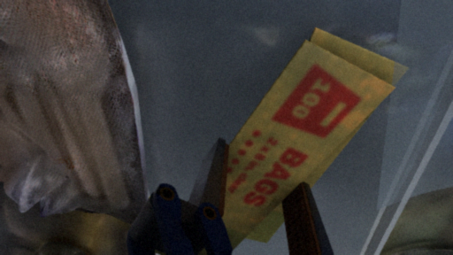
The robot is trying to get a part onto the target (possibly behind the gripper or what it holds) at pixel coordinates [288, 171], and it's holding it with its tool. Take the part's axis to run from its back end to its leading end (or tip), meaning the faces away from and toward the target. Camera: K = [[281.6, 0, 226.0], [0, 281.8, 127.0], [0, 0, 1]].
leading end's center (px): x=247, y=185
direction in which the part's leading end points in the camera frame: [0.05, -0.52, 0.85]
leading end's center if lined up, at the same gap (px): x=289, y=195
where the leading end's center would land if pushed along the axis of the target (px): x=248, y=162

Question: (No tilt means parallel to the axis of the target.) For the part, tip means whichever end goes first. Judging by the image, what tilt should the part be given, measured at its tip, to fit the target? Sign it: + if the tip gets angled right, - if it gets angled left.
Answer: 4°

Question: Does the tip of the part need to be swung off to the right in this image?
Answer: Yes.

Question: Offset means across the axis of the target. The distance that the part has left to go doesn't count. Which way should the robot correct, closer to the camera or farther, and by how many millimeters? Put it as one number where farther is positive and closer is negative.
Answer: +8 mm

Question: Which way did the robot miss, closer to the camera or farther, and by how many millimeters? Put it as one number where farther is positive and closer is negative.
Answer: -8 mm

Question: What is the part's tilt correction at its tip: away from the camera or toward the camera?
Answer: The tip needs 6° toward the camera.
